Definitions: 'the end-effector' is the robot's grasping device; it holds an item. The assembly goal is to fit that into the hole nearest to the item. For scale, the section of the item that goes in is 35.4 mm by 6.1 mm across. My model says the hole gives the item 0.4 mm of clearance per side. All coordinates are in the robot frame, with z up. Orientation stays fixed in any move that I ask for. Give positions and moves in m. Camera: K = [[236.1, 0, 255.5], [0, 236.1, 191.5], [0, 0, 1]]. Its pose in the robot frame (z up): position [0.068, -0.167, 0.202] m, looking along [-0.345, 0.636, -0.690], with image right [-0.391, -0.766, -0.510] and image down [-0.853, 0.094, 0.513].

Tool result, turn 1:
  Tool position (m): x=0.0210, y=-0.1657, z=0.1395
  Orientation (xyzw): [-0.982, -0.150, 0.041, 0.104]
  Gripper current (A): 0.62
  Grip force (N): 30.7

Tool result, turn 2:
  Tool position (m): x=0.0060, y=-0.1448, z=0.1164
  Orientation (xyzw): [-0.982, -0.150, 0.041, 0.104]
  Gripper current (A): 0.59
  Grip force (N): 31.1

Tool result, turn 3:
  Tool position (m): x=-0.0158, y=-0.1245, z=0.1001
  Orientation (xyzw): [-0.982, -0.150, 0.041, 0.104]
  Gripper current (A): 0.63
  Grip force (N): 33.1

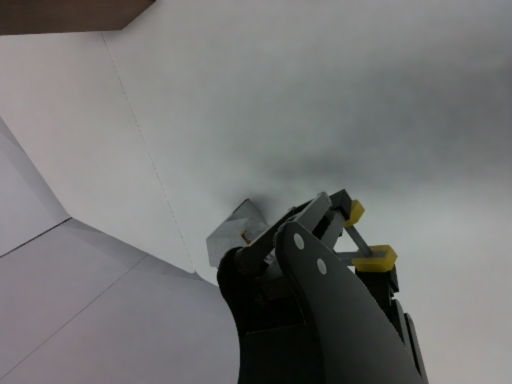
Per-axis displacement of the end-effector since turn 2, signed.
x=-0.0218, y=0.0203, z=-0.0163
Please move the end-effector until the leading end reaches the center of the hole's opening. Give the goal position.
x=-0.0178, y=-0.1225, z=0.0980
